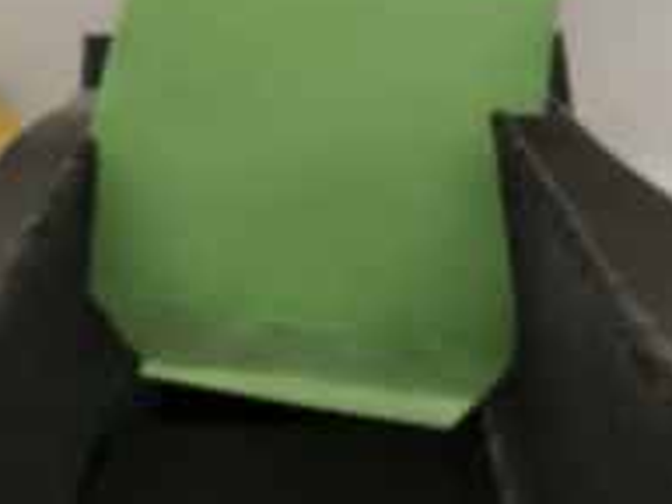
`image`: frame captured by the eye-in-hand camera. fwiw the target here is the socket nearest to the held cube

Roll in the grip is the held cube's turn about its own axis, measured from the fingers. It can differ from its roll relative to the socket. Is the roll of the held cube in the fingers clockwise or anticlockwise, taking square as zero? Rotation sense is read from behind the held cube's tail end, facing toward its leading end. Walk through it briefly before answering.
Across its leading end, its midline runs from [147, 218] to [473, 271]
Square in the fingers, that would run from [143, 248] to [474, 240]
So it's rolled about 11° clockwise
Answer: Clockwise

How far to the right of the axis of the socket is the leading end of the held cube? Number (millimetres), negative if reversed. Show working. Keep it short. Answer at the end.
Leading end at [310, 244], socket at [327, 253]
Gap along the axis ≈ 1.9 mm
Pushed straight in, it lands at [310, 251]
Its miss has a component of 17.3 px to the left
Scale that way ≈ 9.29 px/mm
Offset = 17.3 / 9.29 = 1.9 mm
Answer: -1.9

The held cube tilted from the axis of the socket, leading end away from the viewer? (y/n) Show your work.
If it were straight, the held cube would be seen about 23° from end-on
It's seen about 17° from end-on
Its tail end leans 23 - 17 = 6° toward the viewer, so its leading end points away from the viewer
Answer: Yes

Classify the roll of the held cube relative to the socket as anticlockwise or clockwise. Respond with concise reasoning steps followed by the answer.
Across its leading end, its midline runs from [147, 218] to [473, 271]
Matched to the socket, that would run from [143, 249] to [474, 240]
So it's rolled about 11° clockwise
Answer: Clockwise

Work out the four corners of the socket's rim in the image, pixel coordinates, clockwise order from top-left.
[152, 105], [488, 100], [520, 417], [143, 428]

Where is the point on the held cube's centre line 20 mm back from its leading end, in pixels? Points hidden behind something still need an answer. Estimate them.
[310, 178]
